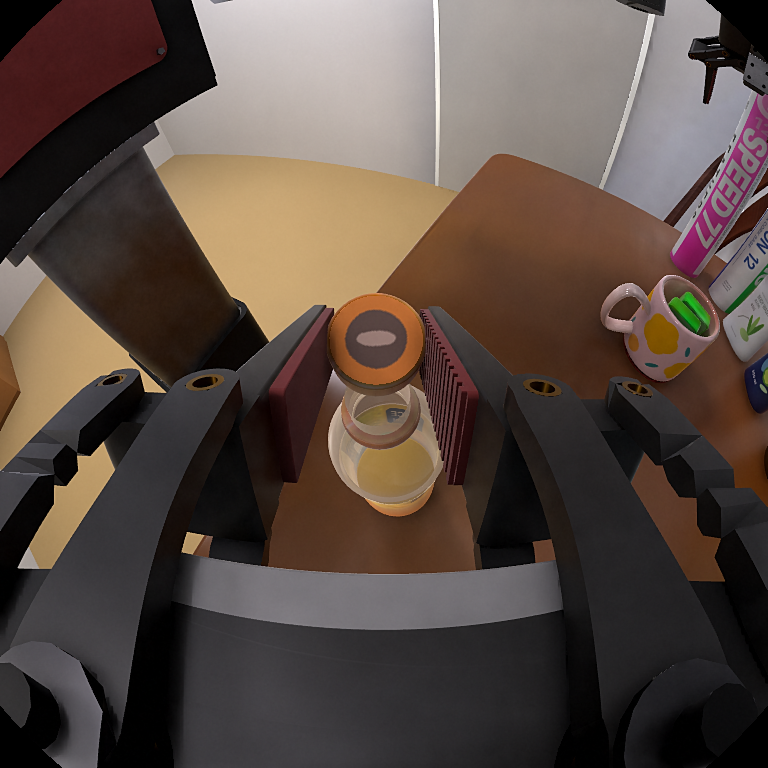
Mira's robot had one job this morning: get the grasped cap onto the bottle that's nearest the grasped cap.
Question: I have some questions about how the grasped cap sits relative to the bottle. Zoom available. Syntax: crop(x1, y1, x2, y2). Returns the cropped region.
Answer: crop(280, 270, 520, 510)
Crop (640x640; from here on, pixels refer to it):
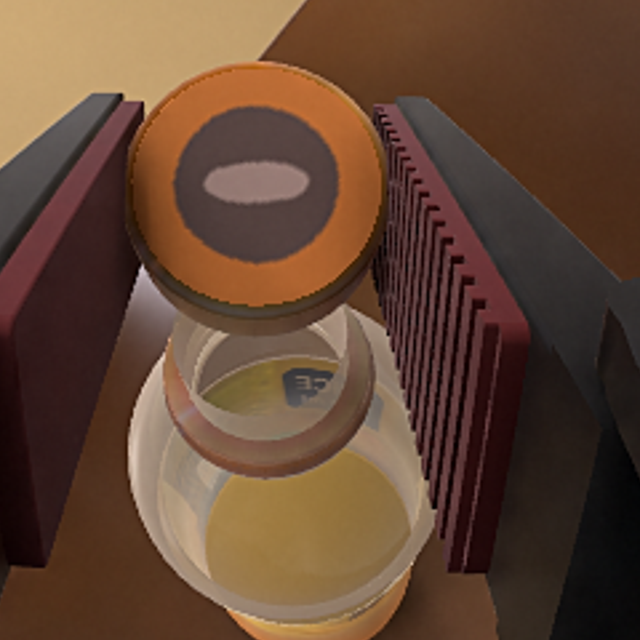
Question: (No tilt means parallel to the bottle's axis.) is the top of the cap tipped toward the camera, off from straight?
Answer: yes
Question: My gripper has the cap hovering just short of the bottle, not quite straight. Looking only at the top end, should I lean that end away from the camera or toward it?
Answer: Away from the camera.
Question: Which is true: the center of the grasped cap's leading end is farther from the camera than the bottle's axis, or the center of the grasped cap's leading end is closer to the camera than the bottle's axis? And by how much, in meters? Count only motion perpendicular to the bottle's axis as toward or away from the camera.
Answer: 0.0069 m farther
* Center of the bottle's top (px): (265, 362)
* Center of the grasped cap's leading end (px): (257, 213)
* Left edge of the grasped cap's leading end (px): (134, 238)
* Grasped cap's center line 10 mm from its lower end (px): (256, 191)
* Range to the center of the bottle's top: 14.6 cm
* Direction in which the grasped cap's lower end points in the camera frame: [-0.02, 0.17, 0.98]
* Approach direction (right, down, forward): [0.08, 0.44, 0.90]
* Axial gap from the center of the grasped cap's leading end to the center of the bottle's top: 0.0326 m
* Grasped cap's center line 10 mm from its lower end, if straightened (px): (249, 170)
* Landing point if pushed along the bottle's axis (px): (276, 319)
